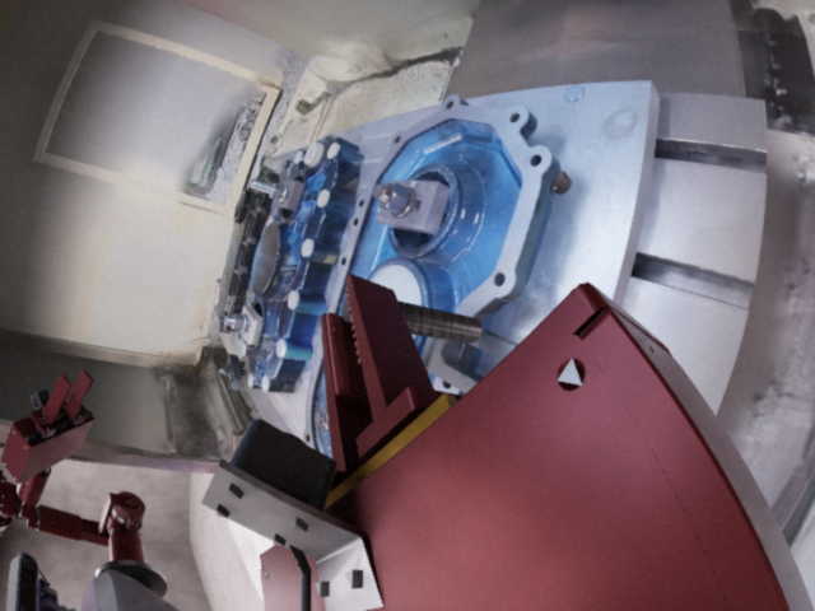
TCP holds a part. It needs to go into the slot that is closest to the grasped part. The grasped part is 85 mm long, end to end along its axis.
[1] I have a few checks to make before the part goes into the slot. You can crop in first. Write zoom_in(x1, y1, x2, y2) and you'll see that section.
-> zoom_in(370, 250, 580, 460)
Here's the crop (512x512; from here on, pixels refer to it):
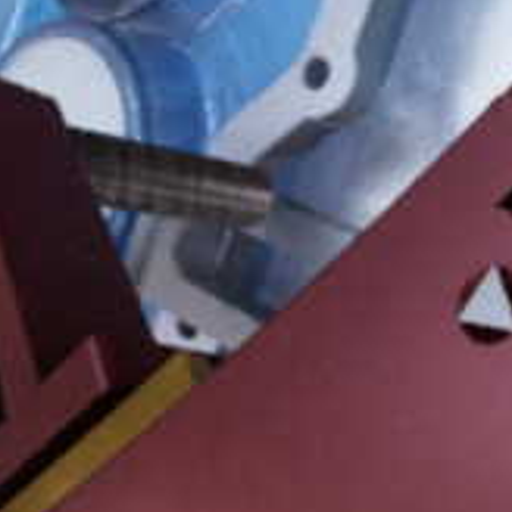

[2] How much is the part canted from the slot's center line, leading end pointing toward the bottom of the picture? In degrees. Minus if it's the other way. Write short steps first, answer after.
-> Leading end at [248, 196]
30 mm back along its center line: [163, 181]
If it were straight, that would be at [162, 179]
The difference has a component of 1.6 px toward the bottom of the picture
At about 4.62 px/mm, that's 1.6 / 4.62 = 0.3 mm
Its back end leans asin(0.3 / 30) = 1° that way, so its leading end points toward the top of the picture
Final answer: -1

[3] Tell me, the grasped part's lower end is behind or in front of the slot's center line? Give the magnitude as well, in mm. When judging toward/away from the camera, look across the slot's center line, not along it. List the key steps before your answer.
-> Leading end at [248, 196], slot at [241, 271]
Gap along the axis ≈ 12.6 mm
Pushed straight in, it lands at [279, 202]
Its miss has a component of 26.6 px toward the viewer
Scale that way ≈ 3.12 px/mm
Offset = 26.6 / 3.12 = 8.5 mm
Final answer: In front, 8.5 mm

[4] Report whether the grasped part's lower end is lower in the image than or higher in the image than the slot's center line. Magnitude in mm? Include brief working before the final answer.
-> Leading end at [248, 196], slot at [241, 271]
Gap along the axis ≈ 12.6 mm
Pushed straight in, it lands at [279, 202]
Its miss has a component of 73.6 px toward the top of the picture
Scale that way ≈ 3.94 px/mm
Offset = 73.6 / 3.94 = 18.7 mm
Final answer: Higher, 18.7 mm
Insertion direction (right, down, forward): [0.74, 0.17, 0.65]
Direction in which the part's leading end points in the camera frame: [0.74, 0.16, 0.66]
